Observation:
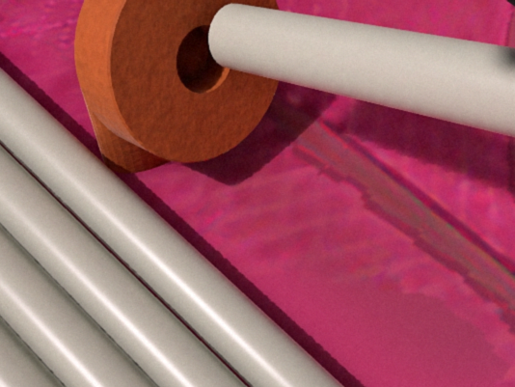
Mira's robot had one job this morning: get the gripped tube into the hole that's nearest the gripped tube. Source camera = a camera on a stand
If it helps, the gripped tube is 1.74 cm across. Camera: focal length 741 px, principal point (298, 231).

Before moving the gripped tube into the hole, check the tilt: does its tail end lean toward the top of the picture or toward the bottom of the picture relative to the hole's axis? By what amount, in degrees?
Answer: 2 degrees up
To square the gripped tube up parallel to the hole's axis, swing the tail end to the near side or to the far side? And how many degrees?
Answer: 4 degrees to the near side
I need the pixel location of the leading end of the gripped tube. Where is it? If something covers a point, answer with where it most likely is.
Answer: (232, 36)
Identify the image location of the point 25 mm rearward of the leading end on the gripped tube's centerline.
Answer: (298, 49)
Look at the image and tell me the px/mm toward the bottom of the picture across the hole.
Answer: 3.5
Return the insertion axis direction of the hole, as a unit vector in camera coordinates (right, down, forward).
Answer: [-0.67, -0.34, 0.66]
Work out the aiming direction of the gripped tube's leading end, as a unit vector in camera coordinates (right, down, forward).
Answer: [-0.73, -0.30, 0.62]
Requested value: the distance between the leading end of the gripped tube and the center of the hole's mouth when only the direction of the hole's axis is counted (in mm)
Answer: 9.3
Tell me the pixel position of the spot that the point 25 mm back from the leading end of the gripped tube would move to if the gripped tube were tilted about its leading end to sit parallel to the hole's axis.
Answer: (292, 52)
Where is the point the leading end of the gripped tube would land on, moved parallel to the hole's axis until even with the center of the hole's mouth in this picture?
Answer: (212, 30)
